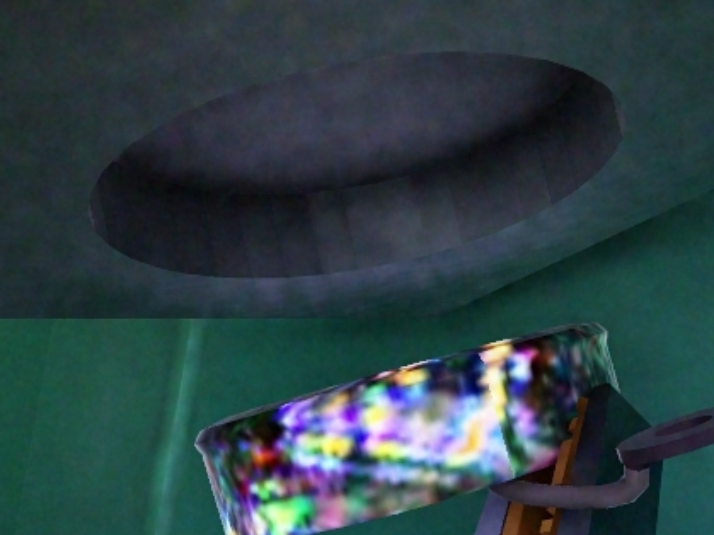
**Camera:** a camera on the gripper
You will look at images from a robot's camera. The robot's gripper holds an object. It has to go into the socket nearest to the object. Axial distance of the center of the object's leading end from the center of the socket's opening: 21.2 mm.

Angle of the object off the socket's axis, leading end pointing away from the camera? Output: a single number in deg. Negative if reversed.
-9

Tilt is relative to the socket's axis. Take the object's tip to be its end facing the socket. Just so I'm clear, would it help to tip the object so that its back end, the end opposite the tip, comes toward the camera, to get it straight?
Yes

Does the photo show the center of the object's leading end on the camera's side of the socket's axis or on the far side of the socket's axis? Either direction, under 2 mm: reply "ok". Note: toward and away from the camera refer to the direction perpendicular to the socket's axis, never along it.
far side

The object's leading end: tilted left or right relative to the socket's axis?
left

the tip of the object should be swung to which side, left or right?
right

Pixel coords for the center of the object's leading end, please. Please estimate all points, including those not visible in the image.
(401, 370)

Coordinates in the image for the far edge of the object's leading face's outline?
(401, 373)

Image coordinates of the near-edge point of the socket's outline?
(343, 62)

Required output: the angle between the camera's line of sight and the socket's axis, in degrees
69°

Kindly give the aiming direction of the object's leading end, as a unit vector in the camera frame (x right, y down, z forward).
[-0.26, -0.96, -0.06]

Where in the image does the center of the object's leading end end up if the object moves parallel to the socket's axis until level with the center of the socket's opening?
(376, 258)

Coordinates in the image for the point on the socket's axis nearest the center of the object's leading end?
(401, 329)

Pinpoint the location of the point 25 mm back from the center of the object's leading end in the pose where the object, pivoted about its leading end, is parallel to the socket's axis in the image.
(431, 506)
